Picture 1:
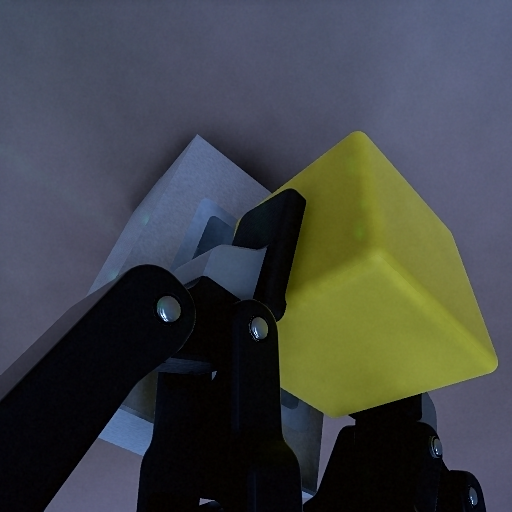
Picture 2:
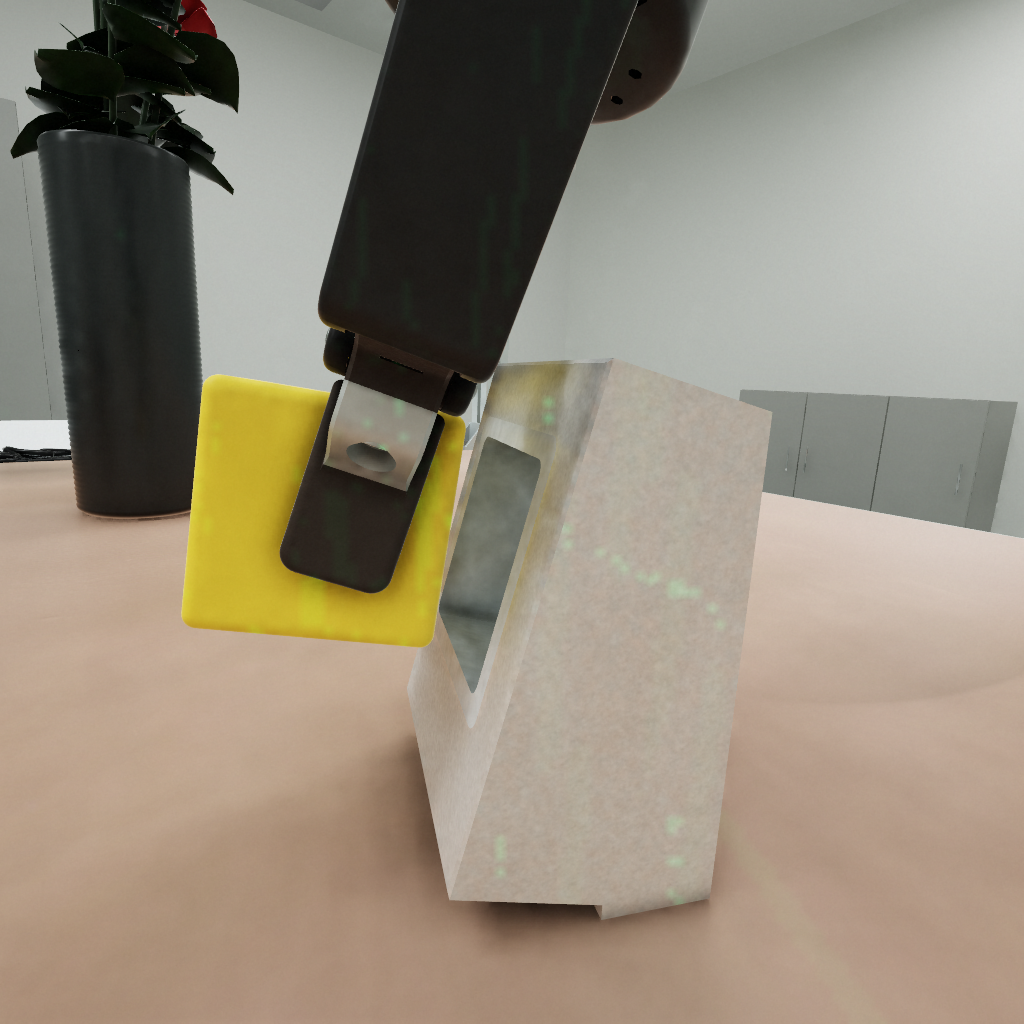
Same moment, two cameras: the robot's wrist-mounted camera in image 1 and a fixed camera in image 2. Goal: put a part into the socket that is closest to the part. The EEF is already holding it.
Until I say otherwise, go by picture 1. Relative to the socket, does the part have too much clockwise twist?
No.

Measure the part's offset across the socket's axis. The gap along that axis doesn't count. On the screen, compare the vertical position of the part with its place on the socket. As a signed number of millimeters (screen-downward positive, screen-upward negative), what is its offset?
+6.8 mm

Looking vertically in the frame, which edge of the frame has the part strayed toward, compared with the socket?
The bottom edge

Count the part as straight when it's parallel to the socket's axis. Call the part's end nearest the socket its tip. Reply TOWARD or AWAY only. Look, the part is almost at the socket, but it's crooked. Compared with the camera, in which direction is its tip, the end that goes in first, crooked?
TOWARD

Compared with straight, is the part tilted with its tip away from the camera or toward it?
It's tilted with its tip toward the camera.

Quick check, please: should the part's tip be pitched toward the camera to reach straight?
No
